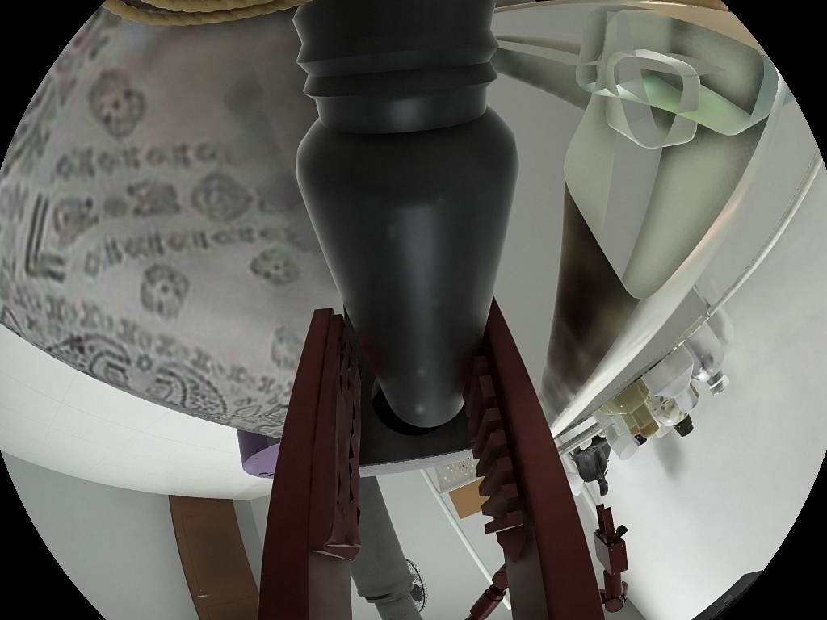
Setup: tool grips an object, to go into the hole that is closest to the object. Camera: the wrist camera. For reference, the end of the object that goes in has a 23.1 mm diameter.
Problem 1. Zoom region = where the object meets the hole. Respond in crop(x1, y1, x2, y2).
crop(230, 120, 630, 520)
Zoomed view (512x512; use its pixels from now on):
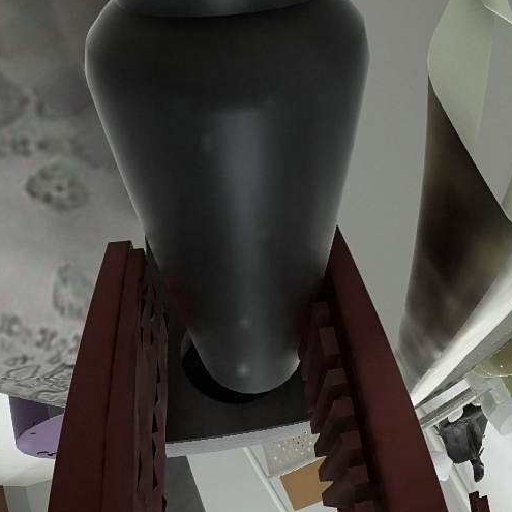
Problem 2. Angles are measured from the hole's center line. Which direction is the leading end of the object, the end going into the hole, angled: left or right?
right
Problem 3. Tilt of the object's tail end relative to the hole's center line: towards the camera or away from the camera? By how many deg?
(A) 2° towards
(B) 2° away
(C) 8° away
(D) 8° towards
D
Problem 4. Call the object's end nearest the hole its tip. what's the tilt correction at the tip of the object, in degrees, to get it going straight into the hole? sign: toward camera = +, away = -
+8°
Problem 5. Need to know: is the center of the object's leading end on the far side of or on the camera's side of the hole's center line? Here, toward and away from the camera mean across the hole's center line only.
Far side
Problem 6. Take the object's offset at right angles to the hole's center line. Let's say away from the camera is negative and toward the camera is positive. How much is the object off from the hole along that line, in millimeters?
-1 mm
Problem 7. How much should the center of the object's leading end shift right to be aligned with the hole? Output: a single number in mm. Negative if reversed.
-3
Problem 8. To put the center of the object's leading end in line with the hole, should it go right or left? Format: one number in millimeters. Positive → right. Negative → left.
-3
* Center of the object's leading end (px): (251, 345)
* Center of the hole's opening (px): (233, 353)
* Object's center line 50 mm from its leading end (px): (240, 195)
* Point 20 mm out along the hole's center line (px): (247, 313)
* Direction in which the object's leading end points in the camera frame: [0.06, 0.57, 0.82]
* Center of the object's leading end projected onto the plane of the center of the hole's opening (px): (248, 353)
